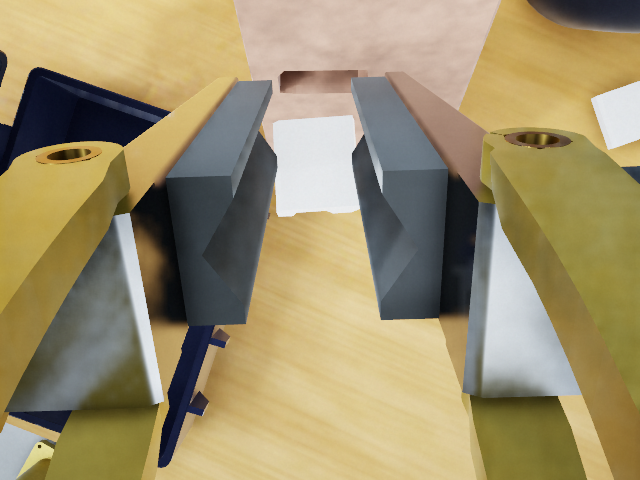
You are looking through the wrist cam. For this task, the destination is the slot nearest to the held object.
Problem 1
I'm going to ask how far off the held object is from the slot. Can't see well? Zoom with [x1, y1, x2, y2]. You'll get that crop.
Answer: [140, 0, 460, 320]
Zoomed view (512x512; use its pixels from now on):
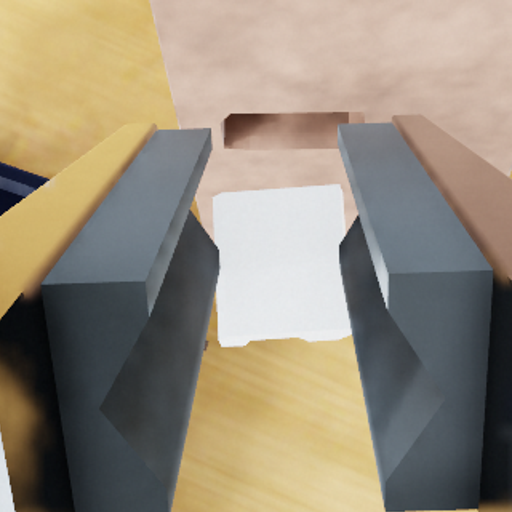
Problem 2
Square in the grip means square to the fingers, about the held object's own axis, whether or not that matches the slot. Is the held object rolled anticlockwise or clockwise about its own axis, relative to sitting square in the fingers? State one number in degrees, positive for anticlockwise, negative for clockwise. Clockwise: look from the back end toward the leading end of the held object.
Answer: 2
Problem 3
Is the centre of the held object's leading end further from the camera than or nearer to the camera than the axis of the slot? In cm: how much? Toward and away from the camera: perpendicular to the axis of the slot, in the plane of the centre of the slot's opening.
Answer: 1.06 cm nearer
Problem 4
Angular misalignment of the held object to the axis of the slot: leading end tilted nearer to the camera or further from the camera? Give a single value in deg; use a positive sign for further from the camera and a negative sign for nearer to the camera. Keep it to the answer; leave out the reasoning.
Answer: -7
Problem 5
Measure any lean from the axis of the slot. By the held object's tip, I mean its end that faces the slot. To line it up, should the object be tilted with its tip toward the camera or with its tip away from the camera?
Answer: Tilt it 7° with its tip away from the camera.
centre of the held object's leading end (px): (278,196)
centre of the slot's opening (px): (293,131)
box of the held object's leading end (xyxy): [213, 184, 342, 207]
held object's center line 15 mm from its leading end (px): (283,292)
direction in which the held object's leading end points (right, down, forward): [-0.06, -0.98, 0.20]
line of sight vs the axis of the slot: 56 degrees
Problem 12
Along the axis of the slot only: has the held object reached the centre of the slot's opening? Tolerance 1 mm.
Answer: no
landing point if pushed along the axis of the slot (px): (278,93)
